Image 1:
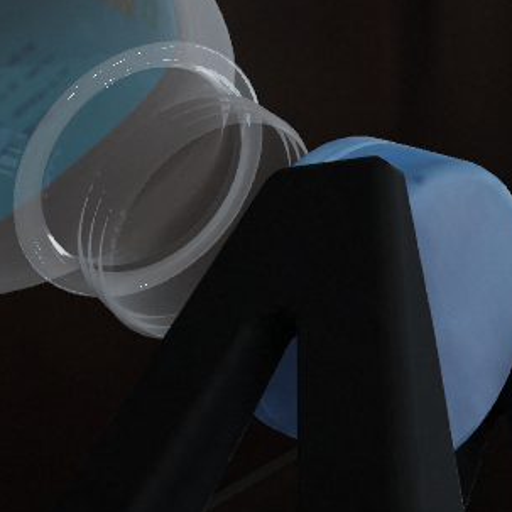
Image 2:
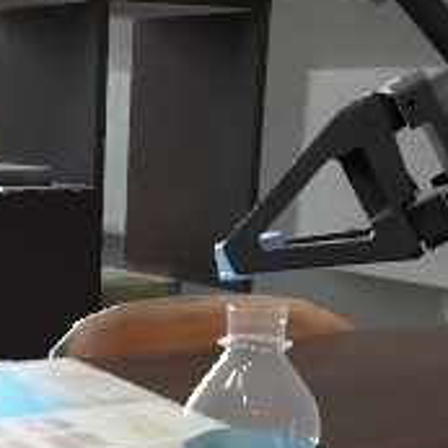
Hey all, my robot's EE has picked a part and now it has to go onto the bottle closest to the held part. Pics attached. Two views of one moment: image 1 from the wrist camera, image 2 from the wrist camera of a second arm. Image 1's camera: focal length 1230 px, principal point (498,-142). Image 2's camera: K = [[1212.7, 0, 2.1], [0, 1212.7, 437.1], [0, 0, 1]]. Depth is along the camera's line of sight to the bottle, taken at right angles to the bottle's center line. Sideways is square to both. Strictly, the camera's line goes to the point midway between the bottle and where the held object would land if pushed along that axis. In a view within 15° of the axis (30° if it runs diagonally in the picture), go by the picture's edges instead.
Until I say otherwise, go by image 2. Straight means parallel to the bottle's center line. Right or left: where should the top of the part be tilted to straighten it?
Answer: right

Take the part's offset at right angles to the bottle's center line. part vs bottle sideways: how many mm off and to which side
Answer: 2.1 mm, left

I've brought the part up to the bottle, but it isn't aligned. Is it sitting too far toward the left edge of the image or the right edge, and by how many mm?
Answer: The left edge, 2.1 mm

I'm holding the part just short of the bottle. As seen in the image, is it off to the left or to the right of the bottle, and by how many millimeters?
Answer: To the left, 2.1 mm

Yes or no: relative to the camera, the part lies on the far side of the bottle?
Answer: Yes

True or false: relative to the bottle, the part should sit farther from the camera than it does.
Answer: False
